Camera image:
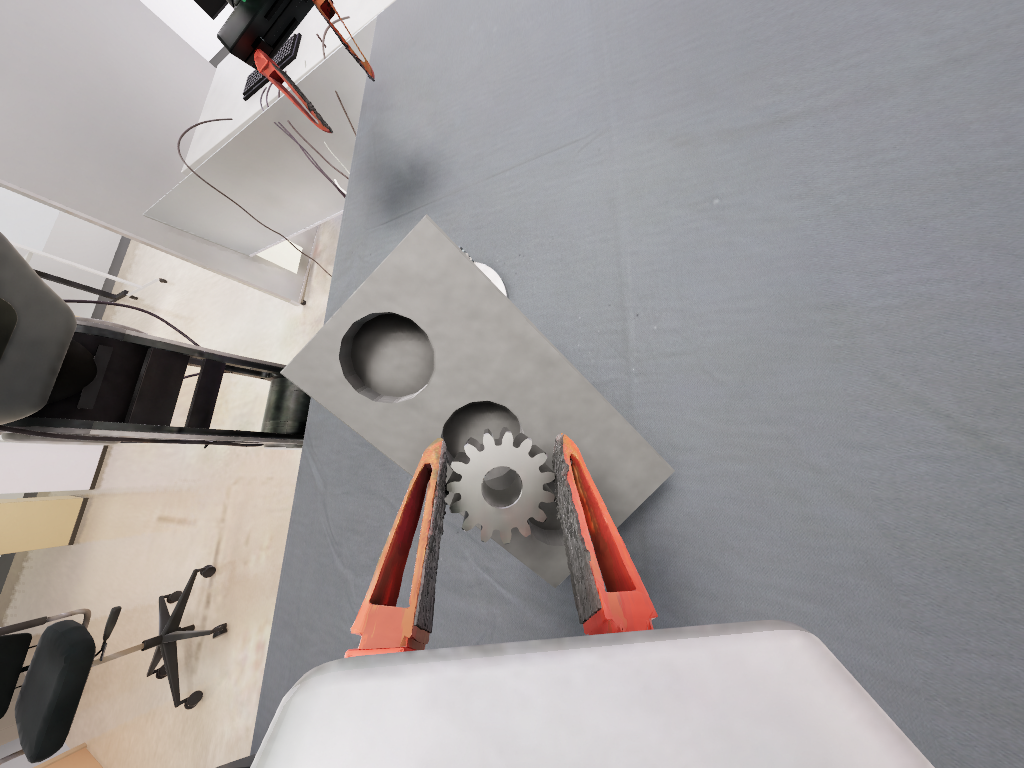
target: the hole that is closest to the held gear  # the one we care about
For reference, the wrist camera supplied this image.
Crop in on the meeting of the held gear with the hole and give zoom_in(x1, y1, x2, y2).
zoom_in(370, 340, 590, 560)
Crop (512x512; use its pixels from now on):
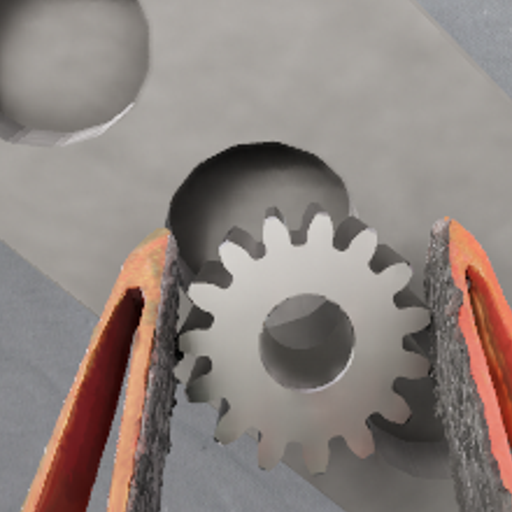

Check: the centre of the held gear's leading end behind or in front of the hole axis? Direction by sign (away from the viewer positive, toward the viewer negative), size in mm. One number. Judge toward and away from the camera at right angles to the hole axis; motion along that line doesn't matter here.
+4

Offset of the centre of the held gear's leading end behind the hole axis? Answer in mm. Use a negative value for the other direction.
+4

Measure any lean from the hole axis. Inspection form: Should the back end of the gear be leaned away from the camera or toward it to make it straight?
The back end should be leaned 14.9° away from the camera.

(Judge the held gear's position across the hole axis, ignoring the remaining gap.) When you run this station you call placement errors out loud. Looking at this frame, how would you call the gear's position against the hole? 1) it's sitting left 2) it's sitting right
2

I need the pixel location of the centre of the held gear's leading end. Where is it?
(301, 309)

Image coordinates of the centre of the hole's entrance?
(262, 236)

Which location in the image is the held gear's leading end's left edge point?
(193, 327)

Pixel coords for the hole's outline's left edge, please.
(163, 252)

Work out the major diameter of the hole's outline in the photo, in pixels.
196 px

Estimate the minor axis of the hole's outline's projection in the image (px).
183 px

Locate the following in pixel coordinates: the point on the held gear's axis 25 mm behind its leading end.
(307, 342)

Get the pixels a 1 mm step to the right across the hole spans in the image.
4.2

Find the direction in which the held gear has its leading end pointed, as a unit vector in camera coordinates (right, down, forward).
[-0.08, 0.08, 0.99]

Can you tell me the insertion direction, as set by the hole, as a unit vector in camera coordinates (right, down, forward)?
[-0.13, -0.18, 0.98]

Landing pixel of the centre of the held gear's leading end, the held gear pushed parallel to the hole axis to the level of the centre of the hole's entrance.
(289, 248)
